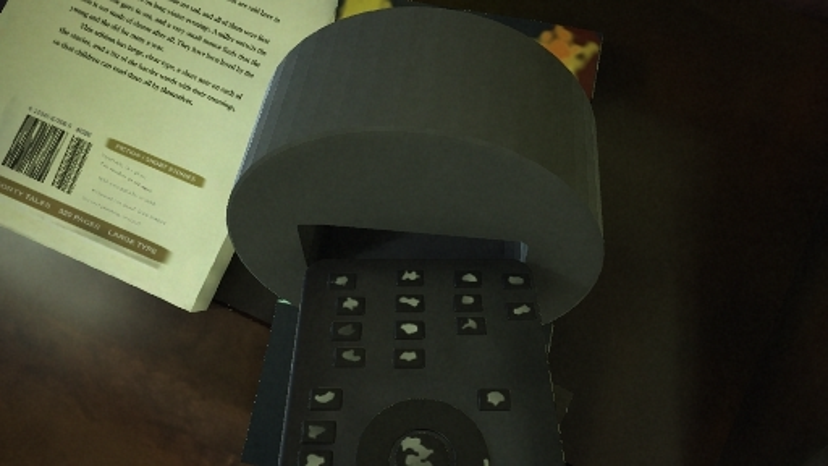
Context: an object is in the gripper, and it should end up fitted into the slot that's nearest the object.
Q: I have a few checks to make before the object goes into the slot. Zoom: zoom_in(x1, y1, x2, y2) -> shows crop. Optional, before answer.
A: zoom_in(270, 56, 680, 466)
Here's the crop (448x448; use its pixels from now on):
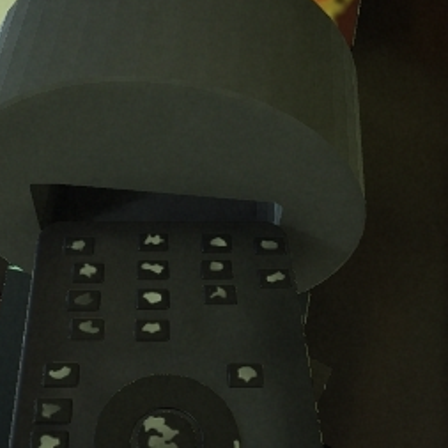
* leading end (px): (162, 248)
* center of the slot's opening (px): (154, 222)
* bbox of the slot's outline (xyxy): [27, 181, 283, 260]
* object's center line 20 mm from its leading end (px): (163, 318)
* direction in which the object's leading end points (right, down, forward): [-0.01, -0.73, 0.68]
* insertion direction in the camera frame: [0.11, -0.81, 0.58]
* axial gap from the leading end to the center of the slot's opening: 4 mm
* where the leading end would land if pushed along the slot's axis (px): (164, 234)
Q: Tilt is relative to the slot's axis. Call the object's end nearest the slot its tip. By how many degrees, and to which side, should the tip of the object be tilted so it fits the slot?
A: 6° to the right
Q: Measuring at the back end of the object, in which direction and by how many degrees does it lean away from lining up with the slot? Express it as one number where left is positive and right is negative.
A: -6°
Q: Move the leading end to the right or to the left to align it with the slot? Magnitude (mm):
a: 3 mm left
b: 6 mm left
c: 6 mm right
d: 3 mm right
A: a
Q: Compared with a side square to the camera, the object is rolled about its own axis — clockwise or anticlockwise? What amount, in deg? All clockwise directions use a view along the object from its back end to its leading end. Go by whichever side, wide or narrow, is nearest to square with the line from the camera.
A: 1 degree clockwise
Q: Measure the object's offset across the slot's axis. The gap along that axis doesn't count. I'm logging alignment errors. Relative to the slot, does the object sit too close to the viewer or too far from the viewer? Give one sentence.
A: It sits too far from the viewer.
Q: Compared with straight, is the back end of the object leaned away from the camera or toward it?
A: Toward the camera
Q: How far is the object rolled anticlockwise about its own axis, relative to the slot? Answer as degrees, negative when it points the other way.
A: 0
